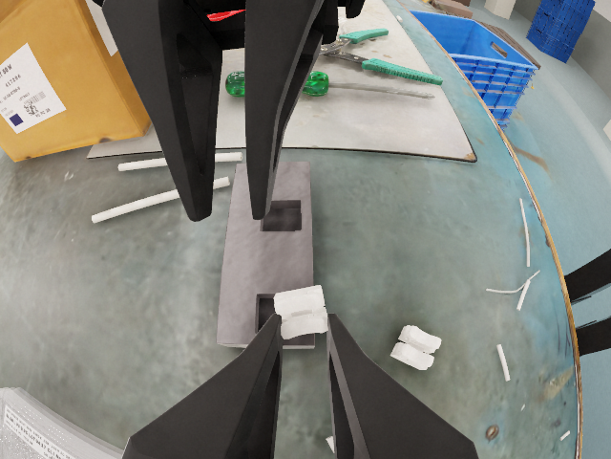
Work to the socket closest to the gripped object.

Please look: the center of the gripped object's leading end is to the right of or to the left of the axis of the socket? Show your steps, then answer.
Bottom at (302, 308), socket at (278, 313)
Gap along the axis ≈ 7.3 mm
Pushed straight in, it lands at (302, 311)
Its miss has a component of 23.9 px to the right
Scale that way ≈ 2.24 px/mm
Offset = 23.9 / 2.24 = 10.7 mm
Answer: right

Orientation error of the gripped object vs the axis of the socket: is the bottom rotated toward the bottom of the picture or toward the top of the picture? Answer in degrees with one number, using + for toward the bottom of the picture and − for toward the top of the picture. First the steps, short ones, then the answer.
Bottom at (302, 308)
10 mm back along its center line: (301, 314)
If it were straight, that would be at (301, 302)
The difference has a component of 11.3 px toward the bottom of the picture
At about 2.5 px/mm, that's 11.3 / 2.5 = 4.5 mm
Its rear end leans asin(4.5 / 10) = 27° that way, so its bottom points toward the top of the picture
Answer: -27

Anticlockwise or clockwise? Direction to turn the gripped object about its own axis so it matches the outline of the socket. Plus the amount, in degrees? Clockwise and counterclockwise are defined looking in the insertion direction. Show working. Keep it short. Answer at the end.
Across its bottom, its midline runs from (280, 312) to (324, 303)
Matched to the socket, that would run from (279, 308) to (325, 307)
So it's rolled about 11° anticlockwise
Answer: 11° clockwise

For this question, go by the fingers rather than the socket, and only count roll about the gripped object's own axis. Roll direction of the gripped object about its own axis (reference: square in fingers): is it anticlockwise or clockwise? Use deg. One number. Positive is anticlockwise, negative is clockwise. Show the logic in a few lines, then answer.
Across its bottom, its midline runs from (280, 312) to (324, 303)
Square in the fingers, that would run from (279, 307) to (325, 307)
So it's rolled about 11° anticlockwise
Answer: +11
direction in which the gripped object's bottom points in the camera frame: [0.02, 0.02, 1.00]
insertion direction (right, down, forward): [0.00, 0.47, 0.88]
